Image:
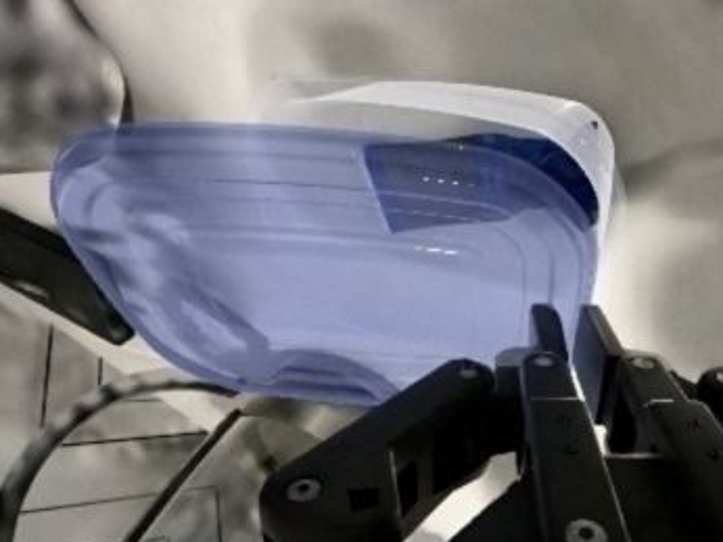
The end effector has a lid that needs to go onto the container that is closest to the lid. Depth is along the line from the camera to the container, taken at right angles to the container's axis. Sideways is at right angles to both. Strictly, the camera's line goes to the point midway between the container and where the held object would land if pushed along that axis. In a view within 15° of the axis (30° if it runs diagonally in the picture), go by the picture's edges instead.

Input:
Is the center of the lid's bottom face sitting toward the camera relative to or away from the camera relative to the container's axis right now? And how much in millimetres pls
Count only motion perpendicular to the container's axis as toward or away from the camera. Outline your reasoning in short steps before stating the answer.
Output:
Leading end at (341, 297), container at (413, 246)
Gap along the axis ≈ 40.5 mm
Pushed straight on, it lands at (401, 240)
Its miss has a component of 4.0 px away from the camera
Scale that way ≈ 1.88 px/mm
Offset = 4.0 / 1.88 = 2.1 mm
Answer: away, 2.1 mm

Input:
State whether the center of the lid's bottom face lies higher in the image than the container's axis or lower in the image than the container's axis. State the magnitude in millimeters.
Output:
higher, 4.8 mm

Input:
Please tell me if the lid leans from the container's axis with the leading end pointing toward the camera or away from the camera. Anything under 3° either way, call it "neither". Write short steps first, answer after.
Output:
Leading end at (341, 297)
10 mm back along its center line: (333, 320)
If it were straight, that would be at (323, 314)
The difference has a component of 1.4 px toward the camera
At about 1.83 px/mm, that's 1.4 / 1.83 = 0.8 mm
Its back end leans asin(0.8 / 10) = 5° that way, so its leading end points away from the camera
Answer: away
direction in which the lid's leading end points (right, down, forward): [0.08, -0.78, 0.63]
